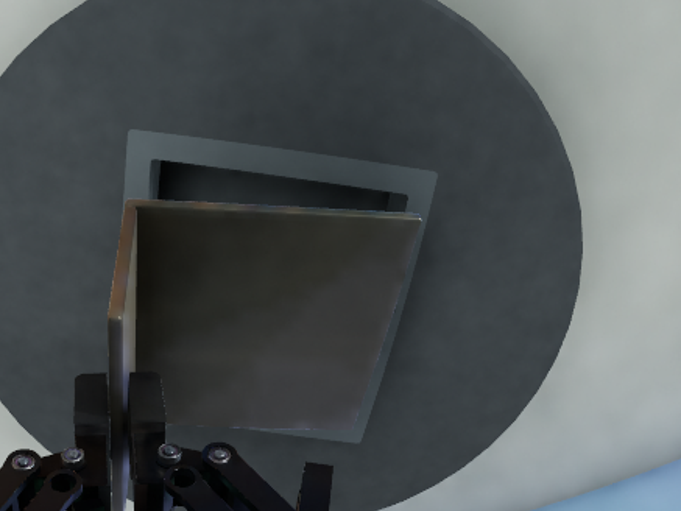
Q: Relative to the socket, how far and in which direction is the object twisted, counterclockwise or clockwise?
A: It's twisted 2° counterclockwise.

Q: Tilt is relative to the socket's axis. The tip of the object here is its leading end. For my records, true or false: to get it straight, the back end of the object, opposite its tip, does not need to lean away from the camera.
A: True

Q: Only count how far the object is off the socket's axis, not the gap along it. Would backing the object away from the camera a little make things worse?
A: No

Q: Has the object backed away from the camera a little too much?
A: No

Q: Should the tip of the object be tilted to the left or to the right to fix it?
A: The tip should be tilted to the right.

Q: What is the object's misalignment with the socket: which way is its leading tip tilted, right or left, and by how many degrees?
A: Left, 6 degrees
